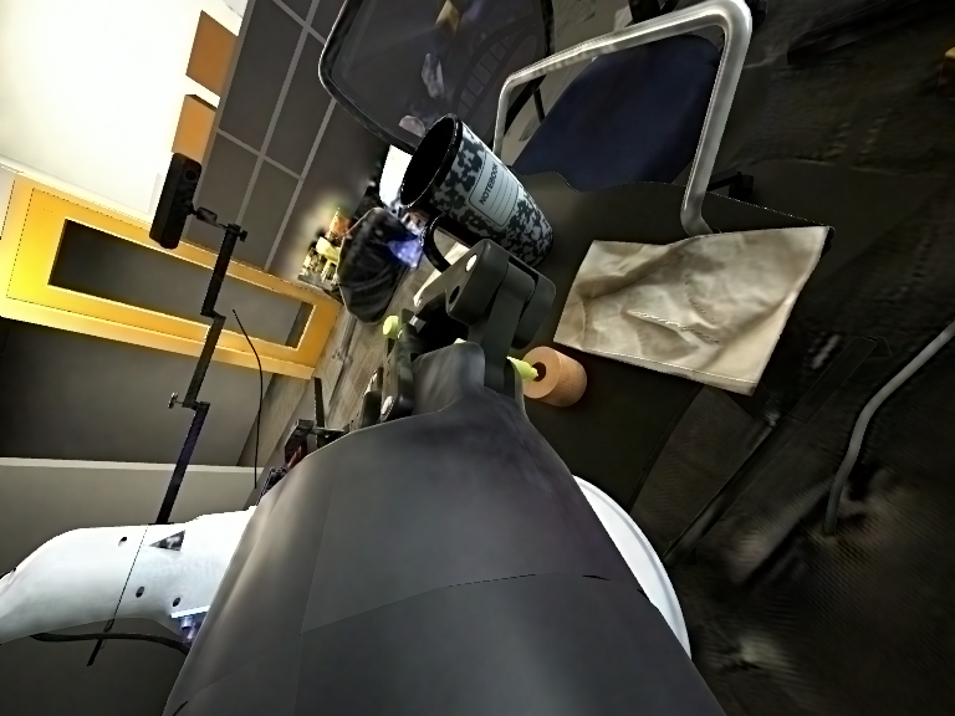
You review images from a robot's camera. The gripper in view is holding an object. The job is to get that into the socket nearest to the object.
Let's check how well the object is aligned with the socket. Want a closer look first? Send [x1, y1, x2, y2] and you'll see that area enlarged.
[460, 310, 590, 440]
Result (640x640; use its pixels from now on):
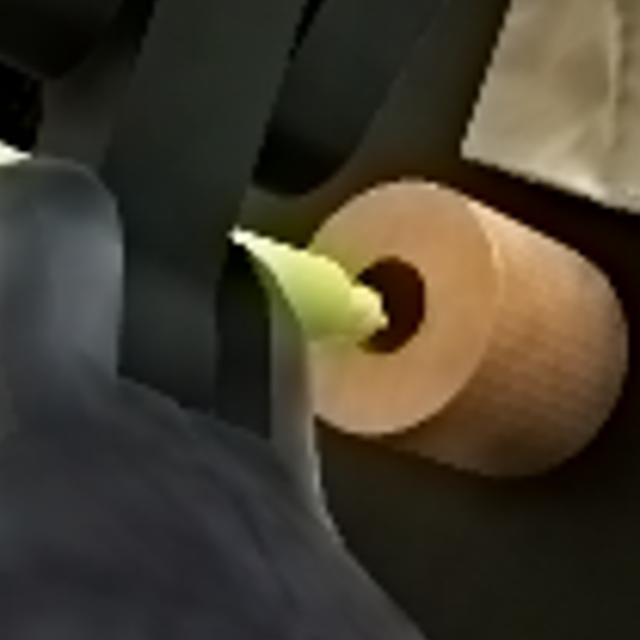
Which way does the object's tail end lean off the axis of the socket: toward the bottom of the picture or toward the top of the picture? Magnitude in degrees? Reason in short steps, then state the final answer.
Leading end at (384, 323)
20 mm back along its center line: (310, 299)
If it were straight, that would be at (310, 295)
The difference has a component of 3.5 px toward the bottom of the picture
At about 6.06 px/mm, that's 3.5 / 6.06 = 0.6 mm
Its tail end leans asin(0.6 / 20) = 2° that way, so its leading end points toward the top of the picture
Final answer: Down, 2°
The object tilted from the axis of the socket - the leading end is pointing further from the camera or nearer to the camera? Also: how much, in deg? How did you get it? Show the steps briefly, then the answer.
If it were straight, the object would be seen about 39° from end-on
It's seen about 38° from end-on
Its tail end leans 39 - 38 = 1° nearer to the camera, so its leading end points further from the camera
Final answer: Further, 1°
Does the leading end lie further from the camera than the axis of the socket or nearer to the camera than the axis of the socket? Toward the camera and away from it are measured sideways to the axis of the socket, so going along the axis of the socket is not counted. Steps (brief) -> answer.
Leading end at (384, 323), socket at (384, 306)
Gap along the axis ≈ 1.6 mm
Pushed straight in, it lands at (390, 325)
Its miss has a component of 12.4 px nearer to the camera
Scale that way ≈ 4.54 px/mm
Offset = 12.4 / 4.54 = 2.7 mm
Final answer: Nearer
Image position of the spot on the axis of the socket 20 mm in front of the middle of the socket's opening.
(311, 277)
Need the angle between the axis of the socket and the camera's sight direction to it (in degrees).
40°
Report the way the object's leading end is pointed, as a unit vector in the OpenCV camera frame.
[0.73, 0.24, 0.65]
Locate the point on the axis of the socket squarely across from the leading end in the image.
(378, 304)
